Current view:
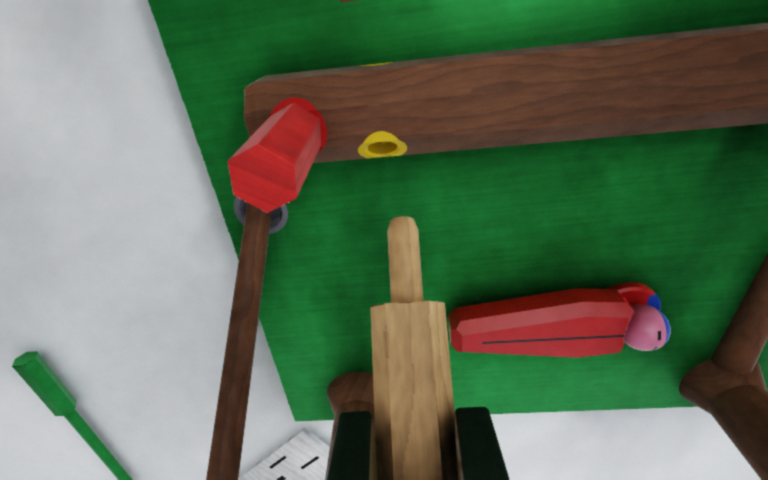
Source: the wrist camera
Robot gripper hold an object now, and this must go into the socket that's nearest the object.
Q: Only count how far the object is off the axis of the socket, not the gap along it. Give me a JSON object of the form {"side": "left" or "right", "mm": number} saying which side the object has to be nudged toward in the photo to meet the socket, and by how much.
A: {"side": "left", "mm": 4}
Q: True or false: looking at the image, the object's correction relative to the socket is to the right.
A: False
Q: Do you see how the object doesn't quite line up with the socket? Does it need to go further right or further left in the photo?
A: It needs to go further left.
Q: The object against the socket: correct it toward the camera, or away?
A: away
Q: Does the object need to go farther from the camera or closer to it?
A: Farther from the camera, by 4 mm.
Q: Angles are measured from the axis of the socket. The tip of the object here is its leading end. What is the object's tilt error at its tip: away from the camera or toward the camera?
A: The tip is off by 4° away from the camera.
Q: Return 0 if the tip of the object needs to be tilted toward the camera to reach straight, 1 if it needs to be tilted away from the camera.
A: 0
